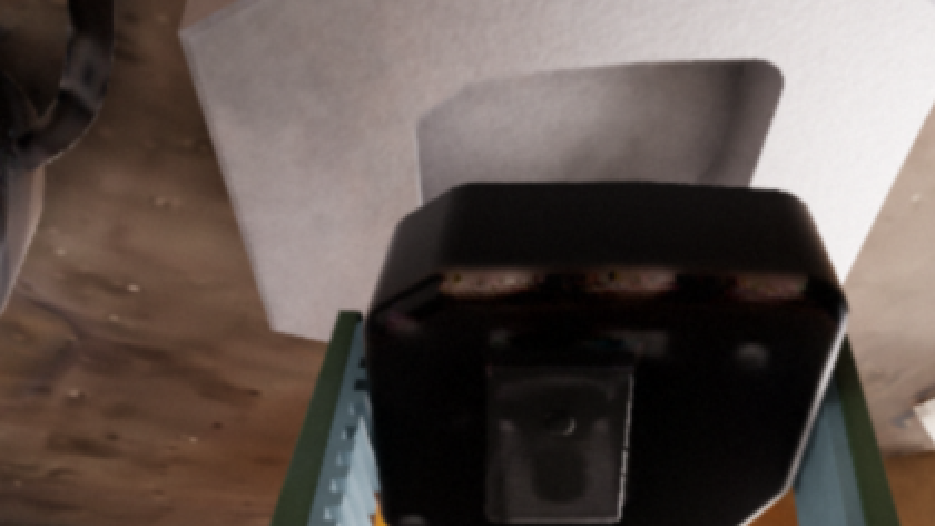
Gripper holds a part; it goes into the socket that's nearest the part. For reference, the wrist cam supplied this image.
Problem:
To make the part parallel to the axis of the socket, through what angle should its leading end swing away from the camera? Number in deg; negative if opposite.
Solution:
-14.9

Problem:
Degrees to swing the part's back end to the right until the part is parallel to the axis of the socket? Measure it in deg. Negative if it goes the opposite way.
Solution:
7.2

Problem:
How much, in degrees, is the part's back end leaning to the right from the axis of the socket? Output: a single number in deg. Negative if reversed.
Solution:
-7.2
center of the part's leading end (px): (590, 327)
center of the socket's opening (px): (591, 192)
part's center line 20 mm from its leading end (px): (590, 405)
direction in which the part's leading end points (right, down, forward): [-0.01, -0.55, 0.83]
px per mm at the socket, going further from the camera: 3.1

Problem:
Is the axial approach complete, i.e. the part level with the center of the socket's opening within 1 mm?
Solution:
no
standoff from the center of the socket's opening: 34.9 mm
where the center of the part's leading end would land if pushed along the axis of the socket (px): (565, 196)
